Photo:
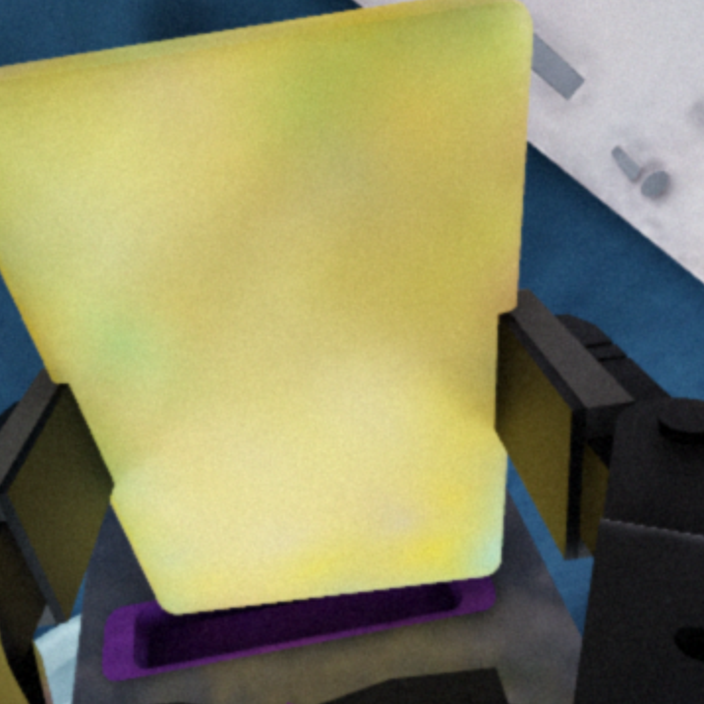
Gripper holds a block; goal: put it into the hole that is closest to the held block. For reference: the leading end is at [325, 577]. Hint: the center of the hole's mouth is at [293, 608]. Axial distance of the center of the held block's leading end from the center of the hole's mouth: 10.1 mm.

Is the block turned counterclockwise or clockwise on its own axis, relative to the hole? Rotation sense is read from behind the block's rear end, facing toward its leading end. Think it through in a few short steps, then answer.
Across its leading end, its midline runs from [169, 597] to [489, 557]
Matched to the hole, that would run from [168, 607] to [484, 547]
So it's rolled about 5° clockwise
Answer: Clockwise

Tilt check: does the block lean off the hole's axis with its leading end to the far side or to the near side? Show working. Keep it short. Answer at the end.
If it were straight, the block would be seen about 31° from end-on
It's seen about 36° from end-on
Its rear end leans 36 - 31 = 5° to the far side, so its leading end points to the near side
Answer: Near side

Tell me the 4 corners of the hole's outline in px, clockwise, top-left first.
[135, 609], [445, 548], [467, 607], [132, 671]

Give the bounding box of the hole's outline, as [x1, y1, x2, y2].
[132, 548, 467, 671]

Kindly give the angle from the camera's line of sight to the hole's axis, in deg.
29°

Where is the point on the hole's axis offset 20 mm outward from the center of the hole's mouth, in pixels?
[279, 559]

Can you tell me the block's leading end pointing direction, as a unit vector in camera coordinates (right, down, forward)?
[0.17, 0.79, 0.59]

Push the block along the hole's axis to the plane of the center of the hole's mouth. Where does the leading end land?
[330, 601]
